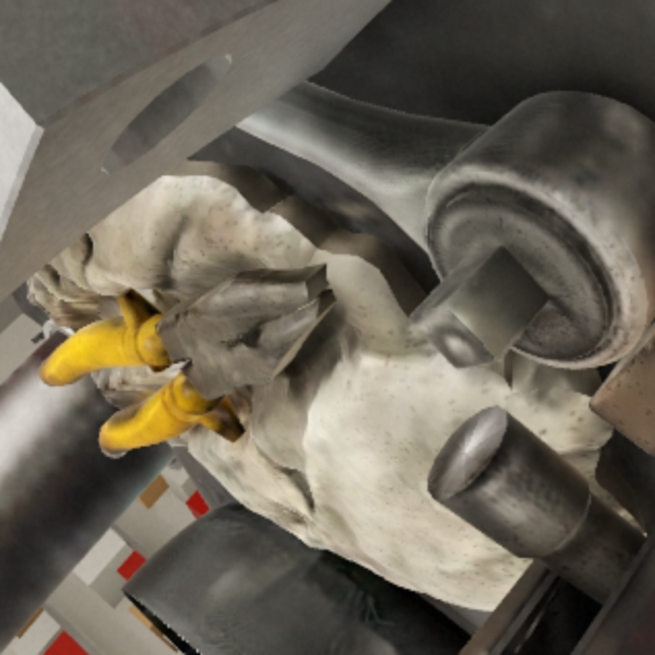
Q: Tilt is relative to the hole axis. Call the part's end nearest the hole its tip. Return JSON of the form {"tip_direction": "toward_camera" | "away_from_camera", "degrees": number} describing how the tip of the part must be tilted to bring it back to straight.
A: {"tip_direction": "away_from_camera", "degrees": 3}

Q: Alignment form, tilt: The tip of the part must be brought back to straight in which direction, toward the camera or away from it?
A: The tip must be brought back 3° away from the camera.

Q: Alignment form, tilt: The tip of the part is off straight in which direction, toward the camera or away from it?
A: The tip is off straight by 3° toward the camera.

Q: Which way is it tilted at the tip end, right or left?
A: left

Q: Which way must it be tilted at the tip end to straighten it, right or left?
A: right

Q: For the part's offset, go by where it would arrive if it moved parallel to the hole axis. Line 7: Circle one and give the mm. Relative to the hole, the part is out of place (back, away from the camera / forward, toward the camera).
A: Forward, toward the camera, 4 mm

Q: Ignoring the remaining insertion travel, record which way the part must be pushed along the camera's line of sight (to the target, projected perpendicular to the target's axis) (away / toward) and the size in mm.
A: Away, 4 mm

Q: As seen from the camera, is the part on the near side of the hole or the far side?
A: near
